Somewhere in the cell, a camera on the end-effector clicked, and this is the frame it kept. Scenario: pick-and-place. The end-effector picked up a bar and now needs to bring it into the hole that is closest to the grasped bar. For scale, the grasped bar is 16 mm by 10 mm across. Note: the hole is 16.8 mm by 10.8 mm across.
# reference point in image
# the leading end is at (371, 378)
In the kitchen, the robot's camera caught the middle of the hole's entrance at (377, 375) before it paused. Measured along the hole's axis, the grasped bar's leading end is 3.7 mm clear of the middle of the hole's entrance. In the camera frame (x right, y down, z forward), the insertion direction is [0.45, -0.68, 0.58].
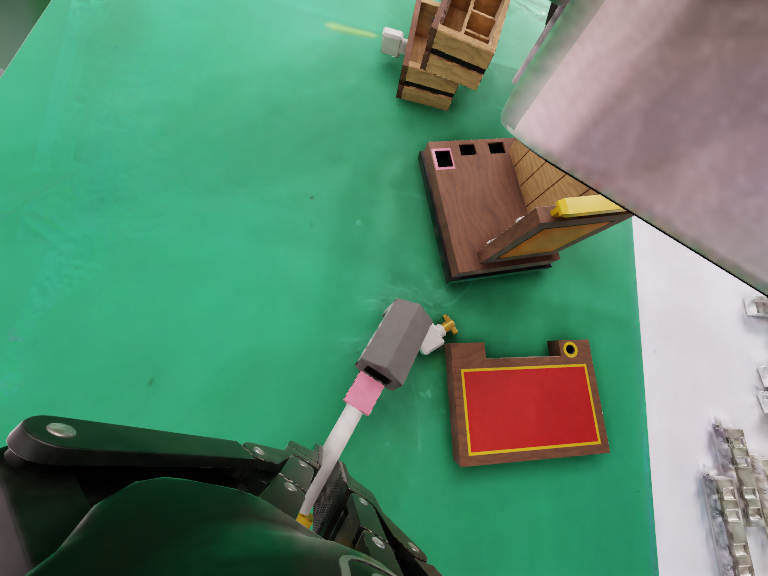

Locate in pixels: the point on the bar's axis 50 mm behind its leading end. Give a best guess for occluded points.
(321, 469)
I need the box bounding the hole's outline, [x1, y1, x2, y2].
[363, 365, 392, 385]
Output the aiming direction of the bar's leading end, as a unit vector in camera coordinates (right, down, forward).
[0.48, -0.76, 0.43]
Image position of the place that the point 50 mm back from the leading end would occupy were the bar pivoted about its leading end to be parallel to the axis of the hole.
(321, 470)
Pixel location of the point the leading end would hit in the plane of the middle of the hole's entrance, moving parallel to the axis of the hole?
(374, 373)
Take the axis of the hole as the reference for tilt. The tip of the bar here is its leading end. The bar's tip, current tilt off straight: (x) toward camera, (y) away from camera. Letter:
x
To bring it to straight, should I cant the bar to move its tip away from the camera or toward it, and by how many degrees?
Tip away from the camera, 10°
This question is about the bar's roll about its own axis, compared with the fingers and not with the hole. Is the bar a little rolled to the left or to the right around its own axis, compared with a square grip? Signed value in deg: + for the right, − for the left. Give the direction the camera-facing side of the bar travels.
-4
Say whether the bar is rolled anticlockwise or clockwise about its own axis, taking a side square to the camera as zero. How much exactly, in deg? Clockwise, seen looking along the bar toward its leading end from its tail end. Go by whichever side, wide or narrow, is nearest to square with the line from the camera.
clockwise, 3°
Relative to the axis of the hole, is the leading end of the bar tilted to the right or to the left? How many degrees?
0°
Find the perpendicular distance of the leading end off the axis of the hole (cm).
0.22 cm
